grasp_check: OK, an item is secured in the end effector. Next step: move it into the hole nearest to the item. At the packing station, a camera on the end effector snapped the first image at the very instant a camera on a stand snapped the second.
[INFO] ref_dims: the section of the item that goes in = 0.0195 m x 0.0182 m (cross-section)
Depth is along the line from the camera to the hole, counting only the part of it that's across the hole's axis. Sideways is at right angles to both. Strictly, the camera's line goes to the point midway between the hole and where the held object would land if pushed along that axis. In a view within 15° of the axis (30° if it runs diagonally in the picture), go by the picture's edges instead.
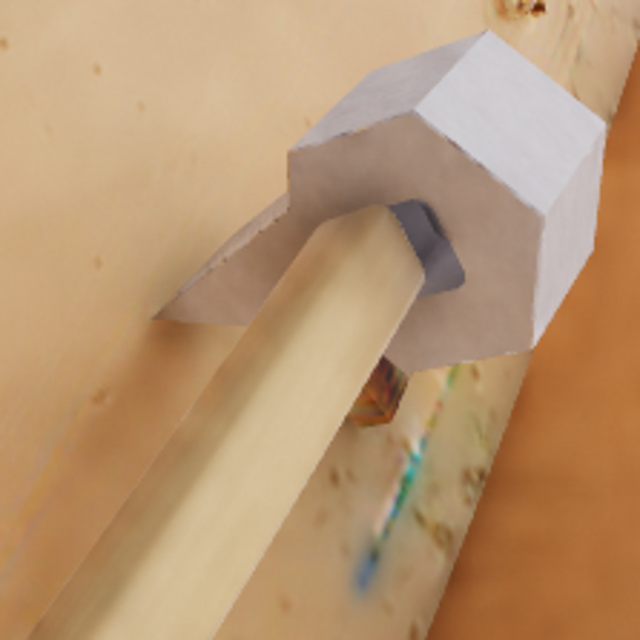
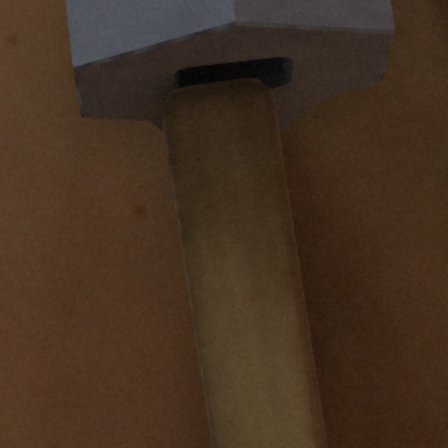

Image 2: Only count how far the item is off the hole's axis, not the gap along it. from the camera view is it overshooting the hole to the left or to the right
to the left

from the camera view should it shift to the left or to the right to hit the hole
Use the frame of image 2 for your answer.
to the right

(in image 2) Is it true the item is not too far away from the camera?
No

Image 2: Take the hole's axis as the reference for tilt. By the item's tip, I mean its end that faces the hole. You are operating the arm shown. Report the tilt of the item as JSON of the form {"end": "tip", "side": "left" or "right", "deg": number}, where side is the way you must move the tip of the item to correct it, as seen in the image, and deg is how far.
{"end": "tip", "side": "right", "deg": 2}

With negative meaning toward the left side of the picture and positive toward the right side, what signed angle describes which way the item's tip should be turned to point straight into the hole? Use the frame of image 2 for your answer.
+2°

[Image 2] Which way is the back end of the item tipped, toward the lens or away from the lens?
Toward the lens

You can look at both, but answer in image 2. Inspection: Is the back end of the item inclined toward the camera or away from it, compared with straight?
The back end is inclined 7° toward the camera.
